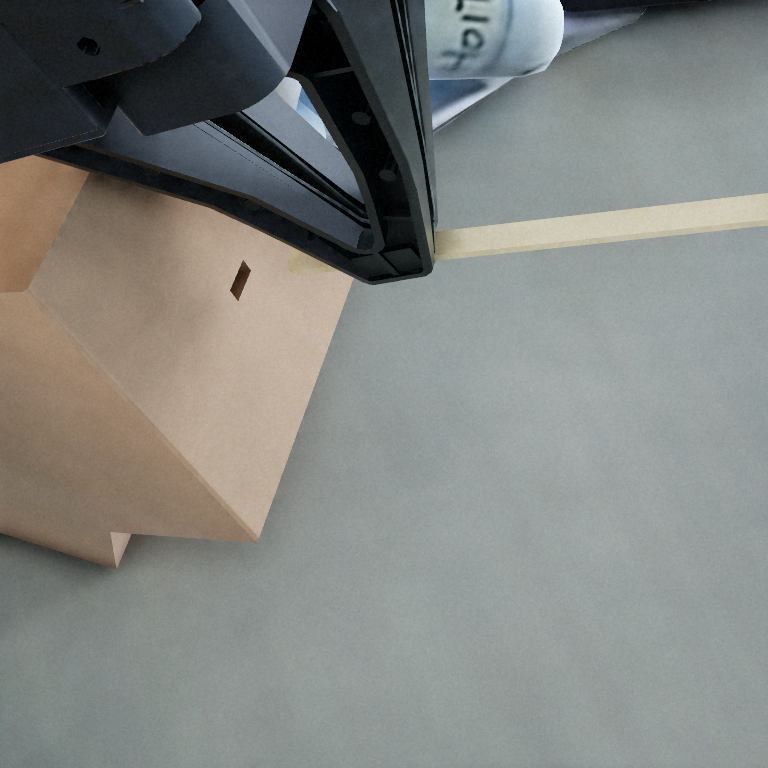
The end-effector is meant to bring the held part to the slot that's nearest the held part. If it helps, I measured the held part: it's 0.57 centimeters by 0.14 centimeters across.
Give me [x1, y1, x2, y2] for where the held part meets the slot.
[210, 200, 360, 350]
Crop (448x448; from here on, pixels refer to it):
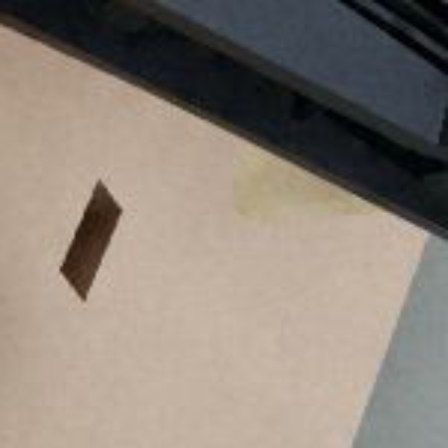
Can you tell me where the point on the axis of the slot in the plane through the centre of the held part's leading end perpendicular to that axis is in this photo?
(237, 233)
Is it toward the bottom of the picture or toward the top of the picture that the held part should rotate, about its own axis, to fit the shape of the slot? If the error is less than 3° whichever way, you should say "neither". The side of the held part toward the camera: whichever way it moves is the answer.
neither
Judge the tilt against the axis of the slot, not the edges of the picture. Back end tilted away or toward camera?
away
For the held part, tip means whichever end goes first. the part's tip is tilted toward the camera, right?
yes
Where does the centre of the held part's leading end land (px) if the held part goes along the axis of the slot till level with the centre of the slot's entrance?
(90, 193)
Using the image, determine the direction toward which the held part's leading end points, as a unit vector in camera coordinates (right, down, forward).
[-0.91, 0.06, 0.41]
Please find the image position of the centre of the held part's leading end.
(236, 186)
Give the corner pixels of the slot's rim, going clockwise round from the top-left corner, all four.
(98, 177), (122, 211), (84, 303), (59, 270)
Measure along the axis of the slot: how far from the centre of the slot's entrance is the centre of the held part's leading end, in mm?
11.1 mm
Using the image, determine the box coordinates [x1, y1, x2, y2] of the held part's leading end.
[222, 150, 249, 222]
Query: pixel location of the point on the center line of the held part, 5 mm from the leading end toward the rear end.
(306, 178)
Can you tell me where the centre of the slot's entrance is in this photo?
(91, 240)
